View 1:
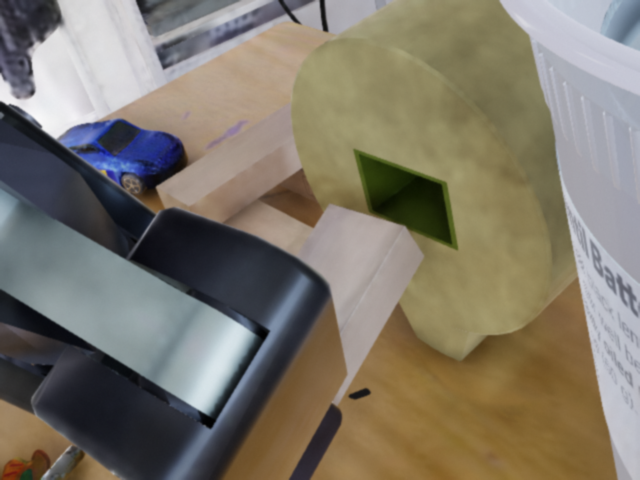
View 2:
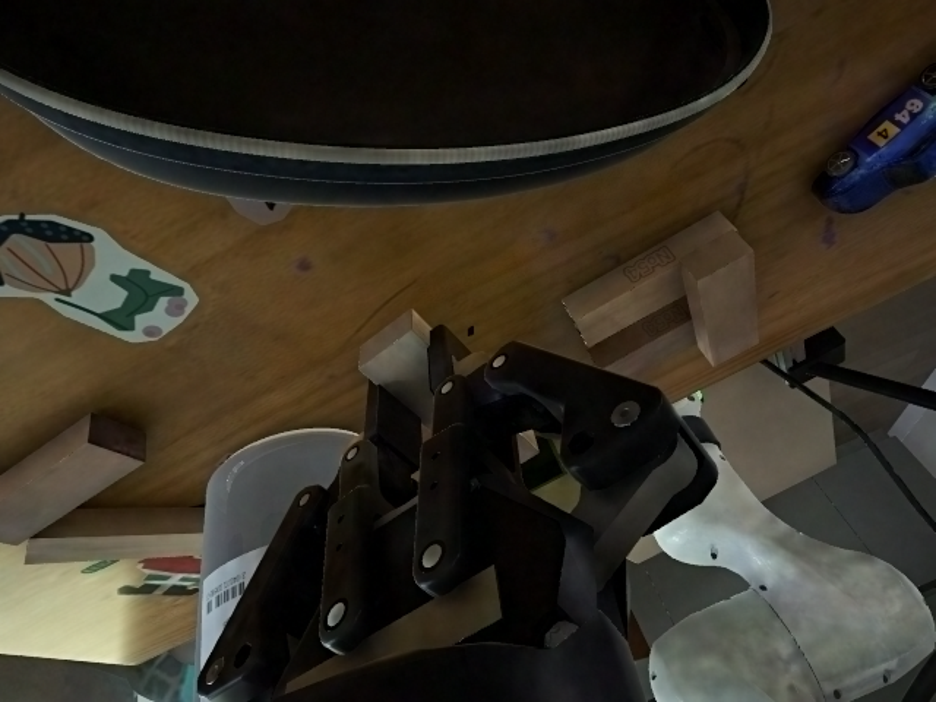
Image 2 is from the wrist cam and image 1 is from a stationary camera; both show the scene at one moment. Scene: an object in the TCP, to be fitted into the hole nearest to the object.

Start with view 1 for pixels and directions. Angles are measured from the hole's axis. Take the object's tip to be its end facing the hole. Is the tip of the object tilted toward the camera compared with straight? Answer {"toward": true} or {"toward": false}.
{"toward": true}
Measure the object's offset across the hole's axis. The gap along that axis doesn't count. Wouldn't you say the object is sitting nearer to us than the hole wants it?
No
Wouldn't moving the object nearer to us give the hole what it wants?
Yes
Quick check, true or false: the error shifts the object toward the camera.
False
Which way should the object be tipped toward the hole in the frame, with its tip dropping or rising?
dropping
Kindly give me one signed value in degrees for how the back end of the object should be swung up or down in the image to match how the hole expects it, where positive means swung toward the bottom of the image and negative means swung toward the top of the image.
-19°
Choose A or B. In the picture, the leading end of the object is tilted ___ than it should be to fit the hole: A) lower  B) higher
B
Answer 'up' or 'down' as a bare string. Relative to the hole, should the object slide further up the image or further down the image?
up
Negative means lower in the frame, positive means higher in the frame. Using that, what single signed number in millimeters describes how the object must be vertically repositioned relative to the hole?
+1.8 mm
